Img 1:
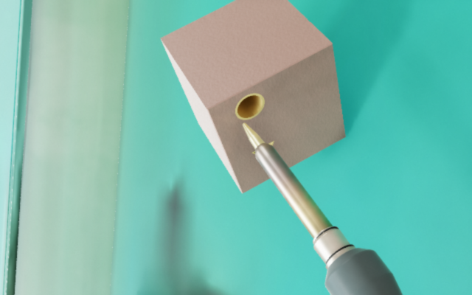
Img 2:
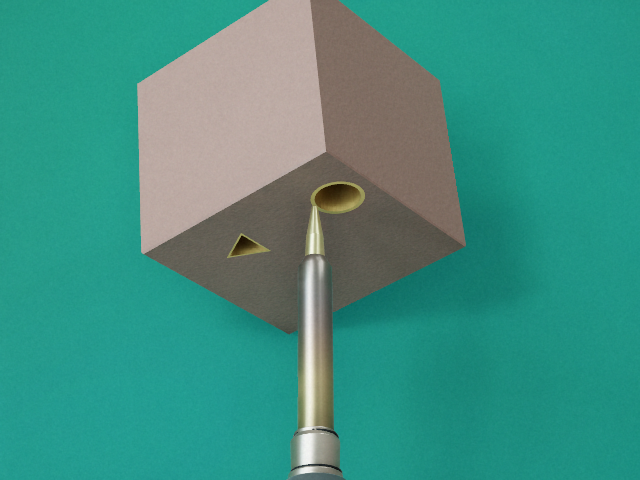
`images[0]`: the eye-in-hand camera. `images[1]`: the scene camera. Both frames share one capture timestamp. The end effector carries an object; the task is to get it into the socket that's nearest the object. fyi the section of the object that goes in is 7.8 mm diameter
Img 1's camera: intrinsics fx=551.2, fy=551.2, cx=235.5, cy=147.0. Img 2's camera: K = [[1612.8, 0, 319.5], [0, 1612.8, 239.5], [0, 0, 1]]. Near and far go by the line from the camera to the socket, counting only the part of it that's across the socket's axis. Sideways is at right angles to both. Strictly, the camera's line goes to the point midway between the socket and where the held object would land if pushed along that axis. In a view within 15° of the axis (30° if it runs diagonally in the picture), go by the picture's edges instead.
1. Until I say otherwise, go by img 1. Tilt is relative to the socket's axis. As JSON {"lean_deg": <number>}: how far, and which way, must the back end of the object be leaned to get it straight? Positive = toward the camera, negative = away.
{"lean_deg": 8}

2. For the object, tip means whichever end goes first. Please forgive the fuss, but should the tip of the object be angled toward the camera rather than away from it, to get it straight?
No

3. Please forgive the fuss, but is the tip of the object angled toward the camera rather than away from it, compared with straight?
Yes

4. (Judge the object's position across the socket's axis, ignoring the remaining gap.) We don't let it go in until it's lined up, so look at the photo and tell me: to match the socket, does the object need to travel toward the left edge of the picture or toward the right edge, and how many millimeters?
Toward the right edge, 5.9 mm

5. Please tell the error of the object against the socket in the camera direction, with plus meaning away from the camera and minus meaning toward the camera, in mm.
+1.7 mm
